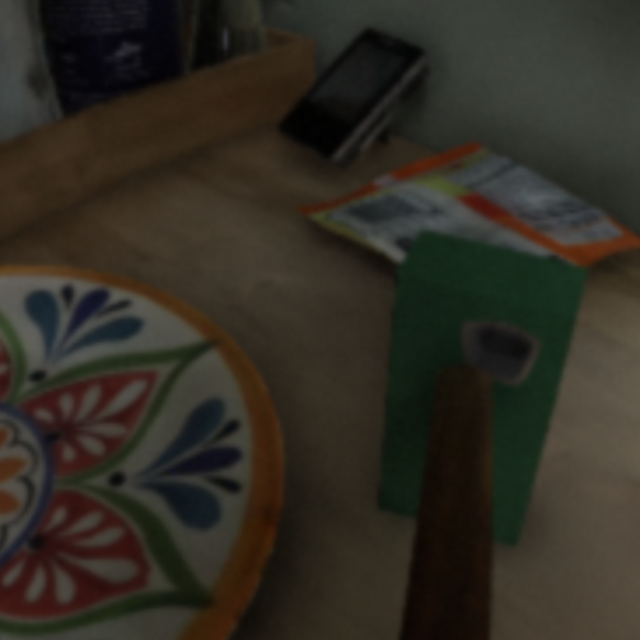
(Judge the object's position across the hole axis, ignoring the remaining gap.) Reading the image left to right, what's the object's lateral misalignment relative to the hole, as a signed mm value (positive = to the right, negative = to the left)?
-5.8 mm

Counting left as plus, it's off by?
5.8 mm

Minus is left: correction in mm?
5.8 mm

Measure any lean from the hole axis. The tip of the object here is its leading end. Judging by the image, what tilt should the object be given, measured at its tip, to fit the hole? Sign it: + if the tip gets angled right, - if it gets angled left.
8°

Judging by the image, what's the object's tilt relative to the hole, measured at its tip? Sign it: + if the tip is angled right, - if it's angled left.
-8°

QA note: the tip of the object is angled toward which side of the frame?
Left

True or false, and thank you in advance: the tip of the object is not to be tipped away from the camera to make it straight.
True

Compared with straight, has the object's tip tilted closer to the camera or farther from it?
Farther from the camera.

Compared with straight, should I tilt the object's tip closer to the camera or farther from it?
Closer to the camera.

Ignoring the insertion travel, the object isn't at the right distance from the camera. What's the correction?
Bring it closer to the camera.

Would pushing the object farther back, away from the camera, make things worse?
Yes

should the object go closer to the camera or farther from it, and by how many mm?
closer to the camera, 8.1 mm
